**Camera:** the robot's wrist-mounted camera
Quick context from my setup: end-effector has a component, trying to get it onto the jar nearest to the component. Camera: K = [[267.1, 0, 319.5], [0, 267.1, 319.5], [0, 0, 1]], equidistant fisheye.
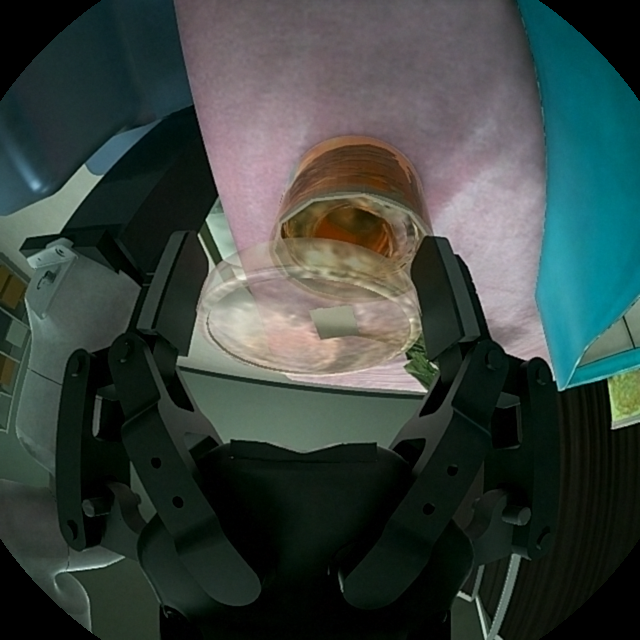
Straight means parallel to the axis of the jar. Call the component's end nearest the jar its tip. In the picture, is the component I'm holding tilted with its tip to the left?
Yes
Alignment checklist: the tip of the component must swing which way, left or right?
right
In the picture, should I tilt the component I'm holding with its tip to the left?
No
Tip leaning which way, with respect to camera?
Away from the camera.
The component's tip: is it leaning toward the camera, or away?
away
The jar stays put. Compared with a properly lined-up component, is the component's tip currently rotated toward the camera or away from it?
The tip is rotated 4° away from the camera.
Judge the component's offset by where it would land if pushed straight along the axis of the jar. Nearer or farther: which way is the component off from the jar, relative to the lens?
Nearer
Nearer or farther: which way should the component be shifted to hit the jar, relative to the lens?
Farther
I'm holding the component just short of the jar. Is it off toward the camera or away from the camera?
It's off toward the camera.
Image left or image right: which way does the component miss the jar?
Image left
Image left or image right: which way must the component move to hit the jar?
Image right
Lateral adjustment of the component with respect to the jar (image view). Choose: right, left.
Right
